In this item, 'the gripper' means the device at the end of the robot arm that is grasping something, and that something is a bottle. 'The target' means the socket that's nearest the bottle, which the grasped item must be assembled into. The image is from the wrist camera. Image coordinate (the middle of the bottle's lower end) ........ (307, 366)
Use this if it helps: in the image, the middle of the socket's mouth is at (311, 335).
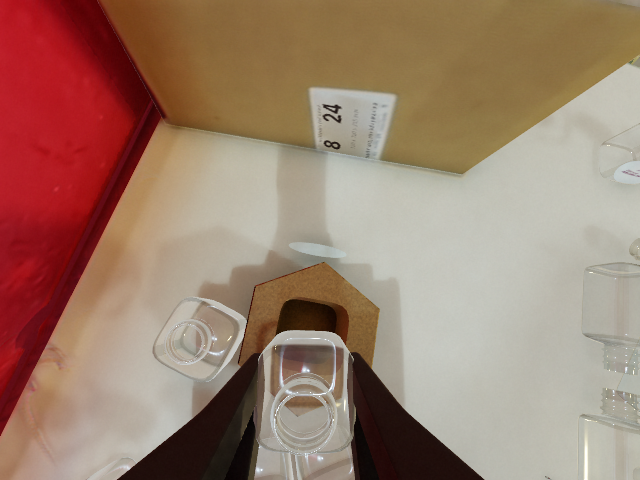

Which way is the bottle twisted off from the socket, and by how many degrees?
Counterclockwise, 9°

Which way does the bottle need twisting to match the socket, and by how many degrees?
Clockwise, 9°

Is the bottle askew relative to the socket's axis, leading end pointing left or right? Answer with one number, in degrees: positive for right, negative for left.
6

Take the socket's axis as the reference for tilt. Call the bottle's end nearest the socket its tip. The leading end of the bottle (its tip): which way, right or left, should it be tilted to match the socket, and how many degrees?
Left, 6°

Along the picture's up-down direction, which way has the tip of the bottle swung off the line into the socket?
Upward

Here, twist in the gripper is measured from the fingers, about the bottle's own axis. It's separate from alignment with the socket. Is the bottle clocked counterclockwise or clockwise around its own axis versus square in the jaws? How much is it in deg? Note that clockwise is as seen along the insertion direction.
clockwise, 1°

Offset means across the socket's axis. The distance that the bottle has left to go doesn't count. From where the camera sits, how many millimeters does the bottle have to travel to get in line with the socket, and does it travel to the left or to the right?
2 mm, to the right

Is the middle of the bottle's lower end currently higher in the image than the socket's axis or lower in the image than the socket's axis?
lower

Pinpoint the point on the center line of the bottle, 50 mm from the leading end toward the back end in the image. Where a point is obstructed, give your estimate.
(304, 408)

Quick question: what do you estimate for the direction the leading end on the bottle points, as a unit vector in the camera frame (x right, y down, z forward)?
[-0.02, 0.16, 0.99]

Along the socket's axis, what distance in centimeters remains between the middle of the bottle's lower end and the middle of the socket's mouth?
Unclear from nearly end-on: probably 0 to 0.8 cm. A look from the side would settle it.

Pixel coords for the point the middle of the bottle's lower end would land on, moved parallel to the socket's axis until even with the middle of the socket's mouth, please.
(306, 365)

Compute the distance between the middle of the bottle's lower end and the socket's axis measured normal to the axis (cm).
1.2 cm
